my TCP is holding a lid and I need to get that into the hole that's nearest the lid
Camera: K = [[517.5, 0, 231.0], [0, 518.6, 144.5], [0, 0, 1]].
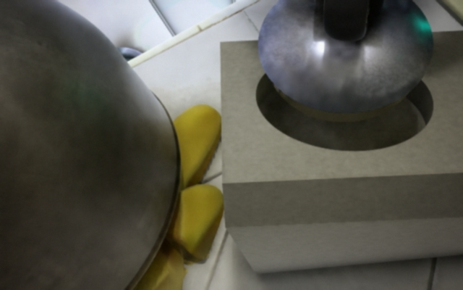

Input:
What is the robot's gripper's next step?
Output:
Swing the lid's tail end 22 degrees away from the camera, pivoting on its leading end. Move the lid 2.3 mm right and 9.1 mm toward the camera. Then guide it straight in.
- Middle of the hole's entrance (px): [342, 94]
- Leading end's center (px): [341, 57]
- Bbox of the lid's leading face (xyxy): [267, 1, 418, 121]
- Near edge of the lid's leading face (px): [334, 121]
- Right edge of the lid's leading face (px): [419, 63]
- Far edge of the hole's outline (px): [347, 50]
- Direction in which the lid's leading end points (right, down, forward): [0.12, 0.47, 0.87]
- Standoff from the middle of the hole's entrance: 13.3 mm
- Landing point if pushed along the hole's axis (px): [338, 82]
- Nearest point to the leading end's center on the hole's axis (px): [345, 69]
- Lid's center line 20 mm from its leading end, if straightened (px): [346, 17]
